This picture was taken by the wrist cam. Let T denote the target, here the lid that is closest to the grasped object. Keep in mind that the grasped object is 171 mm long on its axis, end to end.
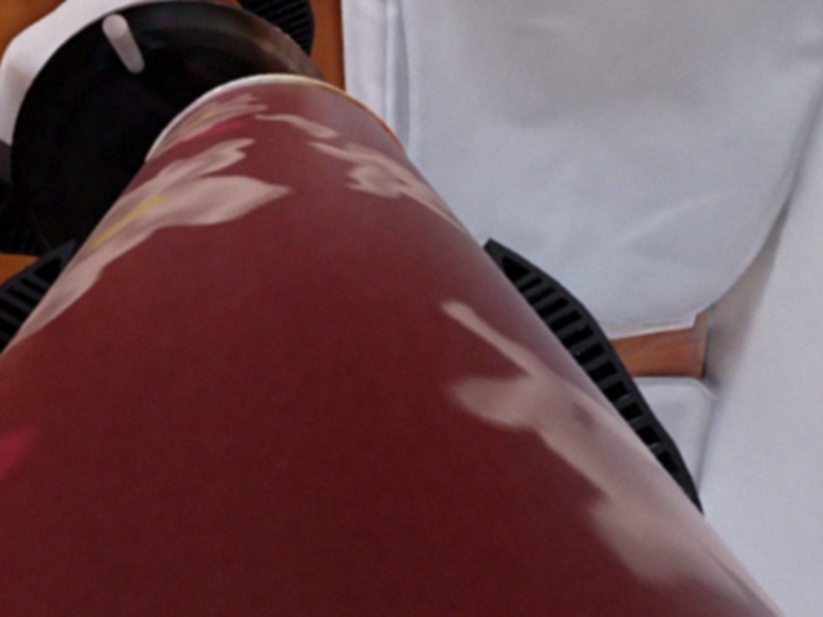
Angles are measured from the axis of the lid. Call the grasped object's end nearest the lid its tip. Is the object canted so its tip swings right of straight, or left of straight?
Right

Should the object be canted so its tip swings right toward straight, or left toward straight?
Left

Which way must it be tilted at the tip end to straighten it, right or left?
left

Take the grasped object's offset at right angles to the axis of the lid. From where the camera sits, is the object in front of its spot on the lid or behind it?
behind

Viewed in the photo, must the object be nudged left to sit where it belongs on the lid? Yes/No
Yes

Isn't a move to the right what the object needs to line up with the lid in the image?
No
